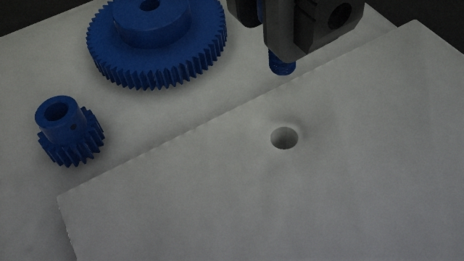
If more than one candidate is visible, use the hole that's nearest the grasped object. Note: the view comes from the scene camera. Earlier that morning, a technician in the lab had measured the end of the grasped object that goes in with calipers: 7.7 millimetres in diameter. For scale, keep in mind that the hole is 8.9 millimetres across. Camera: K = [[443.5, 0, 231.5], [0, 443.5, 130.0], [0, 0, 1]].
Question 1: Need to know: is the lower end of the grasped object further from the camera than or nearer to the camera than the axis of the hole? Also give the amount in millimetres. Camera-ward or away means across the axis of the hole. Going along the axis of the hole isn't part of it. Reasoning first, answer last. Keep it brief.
Lower end at (282, 66), hole at (284, 137)
Gap along the axis ≈ 27.5 mm
Pushed straight in, it lands at (282, 123)
Its miss has a component of 13.9 px further from the camera
Scale that way ≈ 2.4 px/mm
Offset = 13.9 / 2.4 = 5.8 mm
Answer: 5.8 mm further
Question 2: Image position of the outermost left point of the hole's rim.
(270, 137)
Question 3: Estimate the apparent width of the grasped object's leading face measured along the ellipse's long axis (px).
27
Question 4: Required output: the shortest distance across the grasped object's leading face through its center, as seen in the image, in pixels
19
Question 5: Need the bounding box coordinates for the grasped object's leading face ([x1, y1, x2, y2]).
[269, 56, 295, 75]
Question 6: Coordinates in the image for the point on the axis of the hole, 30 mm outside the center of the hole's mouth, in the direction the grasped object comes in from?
(284, 74)
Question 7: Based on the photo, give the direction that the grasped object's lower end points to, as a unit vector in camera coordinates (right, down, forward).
[0.10, 0.59, 0.80]
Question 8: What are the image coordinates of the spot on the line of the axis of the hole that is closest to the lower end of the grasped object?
(284, 80)
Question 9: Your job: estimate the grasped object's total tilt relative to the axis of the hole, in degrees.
1
